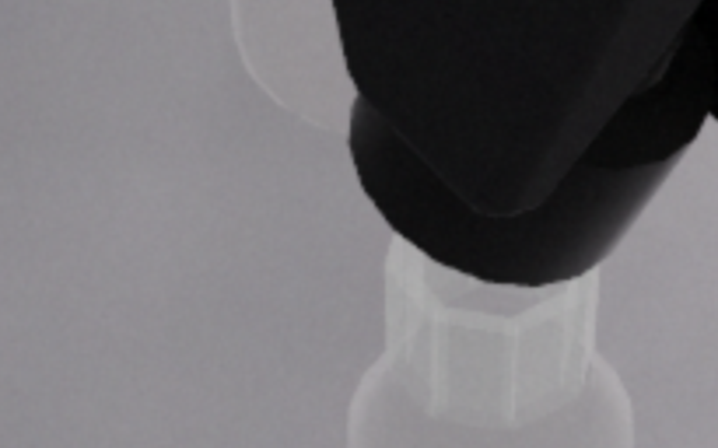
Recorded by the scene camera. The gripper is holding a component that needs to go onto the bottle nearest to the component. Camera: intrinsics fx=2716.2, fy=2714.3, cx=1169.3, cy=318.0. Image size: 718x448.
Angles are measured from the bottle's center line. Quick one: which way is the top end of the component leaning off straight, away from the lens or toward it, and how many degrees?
Toward the lens, 4°
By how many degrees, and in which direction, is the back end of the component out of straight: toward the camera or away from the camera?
4°, toward the camera
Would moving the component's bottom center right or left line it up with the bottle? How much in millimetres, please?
0.2 mm right
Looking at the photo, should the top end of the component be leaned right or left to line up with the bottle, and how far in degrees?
Left, 21°
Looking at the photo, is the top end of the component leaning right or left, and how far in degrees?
Right, 21°
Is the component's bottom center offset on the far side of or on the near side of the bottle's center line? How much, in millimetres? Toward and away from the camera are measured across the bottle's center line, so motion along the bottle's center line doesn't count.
2.3 mm to the near side
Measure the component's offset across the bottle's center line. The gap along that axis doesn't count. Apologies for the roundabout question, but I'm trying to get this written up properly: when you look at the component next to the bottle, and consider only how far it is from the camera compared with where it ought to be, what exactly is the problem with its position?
It's too close to the camera
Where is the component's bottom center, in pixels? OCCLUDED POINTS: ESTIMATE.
(493, 163)
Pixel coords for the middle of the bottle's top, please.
(495, 251)
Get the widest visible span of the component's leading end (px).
301
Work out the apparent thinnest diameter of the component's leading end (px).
217
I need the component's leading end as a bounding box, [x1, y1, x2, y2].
[349, 44, 629, 286]
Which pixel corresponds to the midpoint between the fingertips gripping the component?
(564, 102)
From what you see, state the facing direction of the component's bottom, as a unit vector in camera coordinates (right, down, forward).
[-0.53, 0.52, 0.67]
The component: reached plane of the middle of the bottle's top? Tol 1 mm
no
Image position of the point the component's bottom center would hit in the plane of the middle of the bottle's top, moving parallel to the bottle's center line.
(492, 277)
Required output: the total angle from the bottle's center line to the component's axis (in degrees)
21
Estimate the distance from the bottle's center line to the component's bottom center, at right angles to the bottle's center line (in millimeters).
2.3
